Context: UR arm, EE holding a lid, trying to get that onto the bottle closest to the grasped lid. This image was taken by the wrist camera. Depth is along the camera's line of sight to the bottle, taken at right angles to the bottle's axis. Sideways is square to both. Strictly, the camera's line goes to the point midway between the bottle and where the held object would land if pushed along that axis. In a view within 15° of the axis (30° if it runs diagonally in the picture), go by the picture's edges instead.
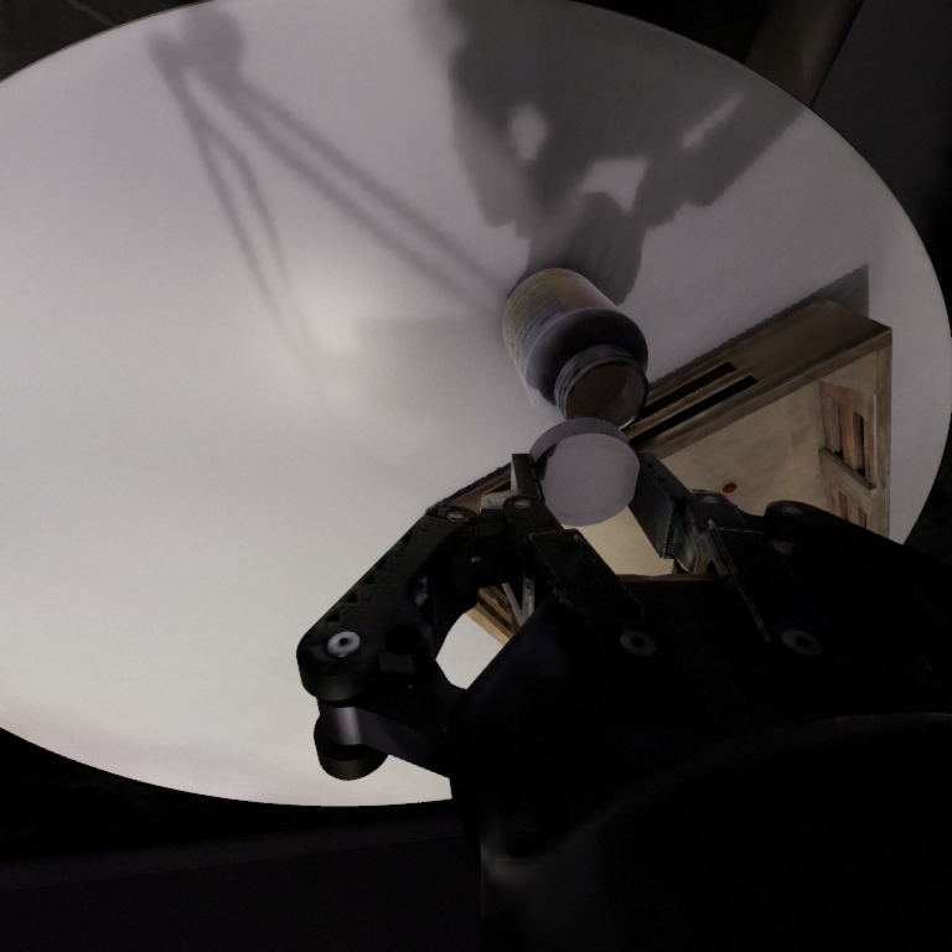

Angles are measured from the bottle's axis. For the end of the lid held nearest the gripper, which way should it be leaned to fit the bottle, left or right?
right
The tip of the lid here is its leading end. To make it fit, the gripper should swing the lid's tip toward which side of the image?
Left
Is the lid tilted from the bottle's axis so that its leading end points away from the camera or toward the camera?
Away
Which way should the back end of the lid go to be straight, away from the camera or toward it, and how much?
Away from the camera, 9 degrees.
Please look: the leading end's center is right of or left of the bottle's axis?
Left
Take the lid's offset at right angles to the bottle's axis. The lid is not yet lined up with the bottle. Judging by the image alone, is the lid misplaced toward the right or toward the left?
Toward the left
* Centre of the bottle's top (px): (606, 400)
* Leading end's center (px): (578, 466)
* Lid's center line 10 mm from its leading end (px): (584, 481)
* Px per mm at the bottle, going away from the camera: 2.0
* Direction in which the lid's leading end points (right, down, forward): [-0.01, -0.53, 0.85]
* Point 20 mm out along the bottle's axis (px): (625, 426)
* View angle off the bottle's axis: 37°
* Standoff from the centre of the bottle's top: 28.5 mm
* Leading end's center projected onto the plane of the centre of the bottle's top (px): (558, 425)
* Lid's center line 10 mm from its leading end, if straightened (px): (586, 483)
